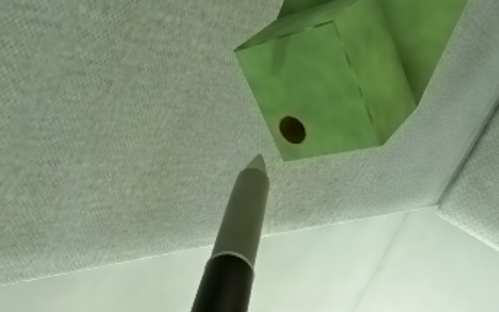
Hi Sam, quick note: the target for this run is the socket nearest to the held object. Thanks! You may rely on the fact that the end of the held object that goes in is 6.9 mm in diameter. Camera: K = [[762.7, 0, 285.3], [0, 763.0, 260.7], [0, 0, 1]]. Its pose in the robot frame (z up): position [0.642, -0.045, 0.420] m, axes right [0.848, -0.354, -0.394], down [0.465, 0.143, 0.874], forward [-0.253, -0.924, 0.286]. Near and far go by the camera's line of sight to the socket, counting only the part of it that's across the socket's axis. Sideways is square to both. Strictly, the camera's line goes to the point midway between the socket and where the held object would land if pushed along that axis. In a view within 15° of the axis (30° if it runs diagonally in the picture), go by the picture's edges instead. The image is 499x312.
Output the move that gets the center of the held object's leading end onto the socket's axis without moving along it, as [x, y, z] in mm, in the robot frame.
[2.0, 1.0, -1.7]

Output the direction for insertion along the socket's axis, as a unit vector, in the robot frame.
[0.00, -0.86, -0.52]

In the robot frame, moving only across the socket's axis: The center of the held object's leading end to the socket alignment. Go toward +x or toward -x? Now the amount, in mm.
+x, 2 mm

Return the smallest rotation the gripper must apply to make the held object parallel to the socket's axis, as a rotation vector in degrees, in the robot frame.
[14, -12, 20]

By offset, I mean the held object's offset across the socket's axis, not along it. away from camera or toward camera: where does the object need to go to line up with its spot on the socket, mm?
toward camera, 3 mm

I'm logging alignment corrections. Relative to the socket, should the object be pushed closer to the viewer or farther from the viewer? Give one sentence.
It should be pushed closer to the viewer.

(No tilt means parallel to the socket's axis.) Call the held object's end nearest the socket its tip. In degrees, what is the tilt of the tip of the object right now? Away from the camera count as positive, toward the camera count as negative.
+24°

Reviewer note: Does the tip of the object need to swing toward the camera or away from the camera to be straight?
The tip needs to swing 24° toward the camera.

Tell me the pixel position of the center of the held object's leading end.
x=259, y=156

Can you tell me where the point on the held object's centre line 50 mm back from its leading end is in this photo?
x=239, y=236

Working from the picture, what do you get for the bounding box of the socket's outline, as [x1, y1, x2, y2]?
[279, 116, 305, 143]

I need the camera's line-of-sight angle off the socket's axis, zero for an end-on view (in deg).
43 degrees

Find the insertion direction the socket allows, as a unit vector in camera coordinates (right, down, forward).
[0.51, -0.57, 0.64]

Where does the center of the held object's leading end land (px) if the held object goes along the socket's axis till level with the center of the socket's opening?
x=286, y=132

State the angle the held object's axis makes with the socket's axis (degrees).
27 degrees
